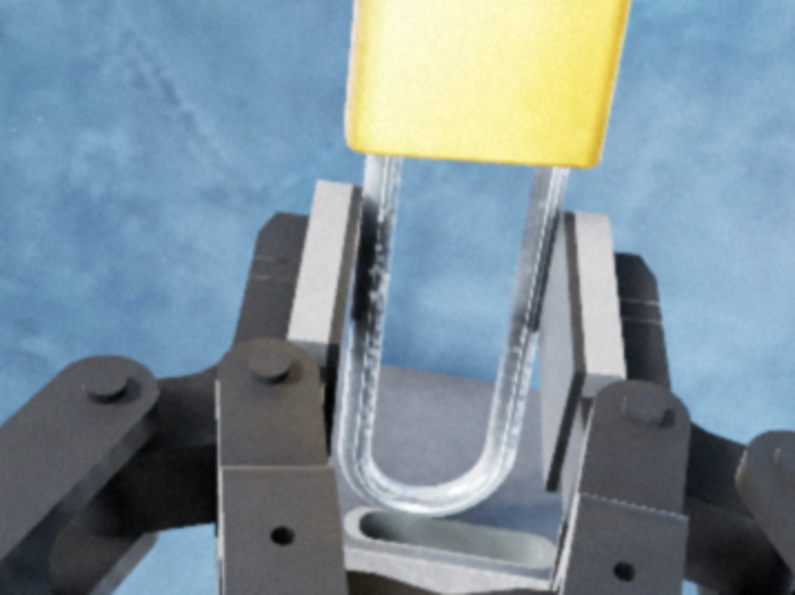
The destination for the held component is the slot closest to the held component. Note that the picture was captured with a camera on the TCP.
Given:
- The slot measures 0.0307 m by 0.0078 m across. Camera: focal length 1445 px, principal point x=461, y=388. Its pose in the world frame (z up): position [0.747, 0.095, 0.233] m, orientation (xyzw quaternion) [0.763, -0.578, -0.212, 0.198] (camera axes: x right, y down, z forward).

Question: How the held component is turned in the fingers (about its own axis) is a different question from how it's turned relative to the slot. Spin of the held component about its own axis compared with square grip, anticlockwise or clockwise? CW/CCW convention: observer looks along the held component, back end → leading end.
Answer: Anticlockwise
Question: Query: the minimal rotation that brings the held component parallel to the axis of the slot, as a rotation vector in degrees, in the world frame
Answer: [0, 0, -1]
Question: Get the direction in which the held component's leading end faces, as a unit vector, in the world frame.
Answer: [-0.99, -0.12, 0.01]
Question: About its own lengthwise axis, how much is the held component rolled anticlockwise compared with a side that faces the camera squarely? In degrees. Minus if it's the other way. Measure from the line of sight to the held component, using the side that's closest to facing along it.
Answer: 9
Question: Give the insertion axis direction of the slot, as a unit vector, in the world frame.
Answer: [-0.99, -0.11, 0.00]
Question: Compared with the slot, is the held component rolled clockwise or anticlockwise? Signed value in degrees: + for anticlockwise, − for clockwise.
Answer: 11
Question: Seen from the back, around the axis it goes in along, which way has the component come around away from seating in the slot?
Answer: Counterclockwise
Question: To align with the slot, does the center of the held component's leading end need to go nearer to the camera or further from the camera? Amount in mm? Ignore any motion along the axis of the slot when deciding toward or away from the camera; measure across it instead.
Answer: 1.8 mm nearer
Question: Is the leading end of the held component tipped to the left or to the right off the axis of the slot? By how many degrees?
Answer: 1° right
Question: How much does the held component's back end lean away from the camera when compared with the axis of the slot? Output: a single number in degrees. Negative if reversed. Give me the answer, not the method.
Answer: 0
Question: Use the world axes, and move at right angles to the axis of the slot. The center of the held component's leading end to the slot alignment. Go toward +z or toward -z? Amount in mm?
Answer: 1.8 mm +z
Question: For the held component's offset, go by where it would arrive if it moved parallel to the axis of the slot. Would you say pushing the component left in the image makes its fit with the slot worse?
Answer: Yes
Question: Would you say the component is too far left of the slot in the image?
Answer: Yes
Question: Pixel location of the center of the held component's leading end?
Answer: x=418, y=514
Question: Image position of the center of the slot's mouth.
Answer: x=450, y=536
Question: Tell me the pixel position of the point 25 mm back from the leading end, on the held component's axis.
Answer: x=435, y=389
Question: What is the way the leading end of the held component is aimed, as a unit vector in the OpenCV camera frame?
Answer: [-0.12, 0.83, 0.55]
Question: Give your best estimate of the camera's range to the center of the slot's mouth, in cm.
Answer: 24.1 cm
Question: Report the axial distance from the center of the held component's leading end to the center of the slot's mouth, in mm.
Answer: 2.1
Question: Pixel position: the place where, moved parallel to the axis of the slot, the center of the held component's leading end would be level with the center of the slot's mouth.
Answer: x=417, y=524
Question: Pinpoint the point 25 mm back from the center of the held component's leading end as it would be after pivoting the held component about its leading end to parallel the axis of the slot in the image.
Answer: x=437, y=390
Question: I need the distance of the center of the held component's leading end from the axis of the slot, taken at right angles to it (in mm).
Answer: 6.1
